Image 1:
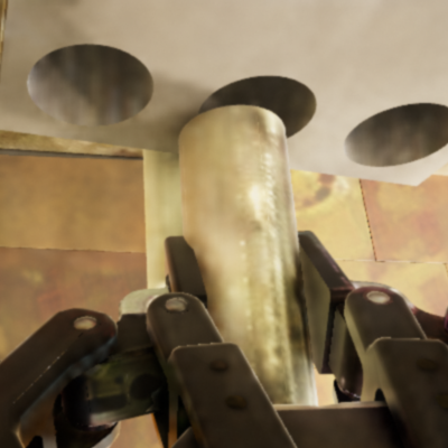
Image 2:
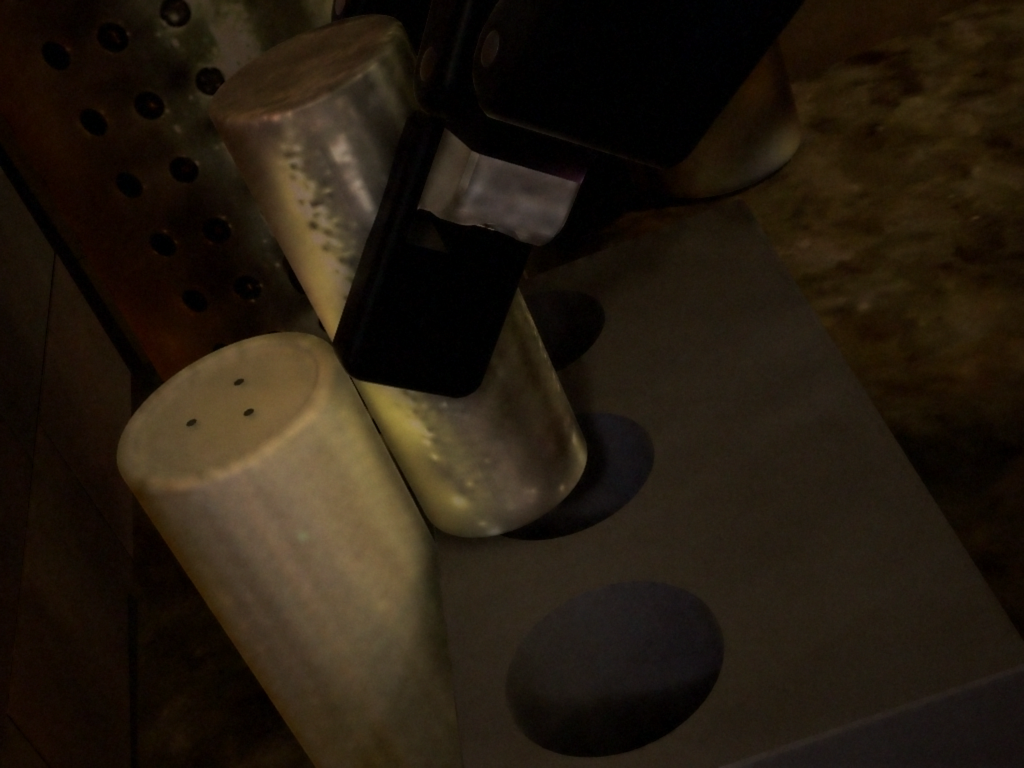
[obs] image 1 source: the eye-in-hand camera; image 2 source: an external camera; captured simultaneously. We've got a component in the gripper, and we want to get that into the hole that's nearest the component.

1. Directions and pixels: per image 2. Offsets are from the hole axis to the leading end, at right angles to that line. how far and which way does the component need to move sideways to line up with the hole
9 mm right
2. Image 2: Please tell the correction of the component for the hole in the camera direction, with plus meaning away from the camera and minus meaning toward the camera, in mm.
-4 mm
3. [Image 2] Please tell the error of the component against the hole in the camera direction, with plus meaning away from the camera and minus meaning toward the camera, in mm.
+4 mm
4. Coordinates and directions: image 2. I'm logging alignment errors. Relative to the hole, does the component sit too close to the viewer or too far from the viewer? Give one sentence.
It sits too far from the viewer.
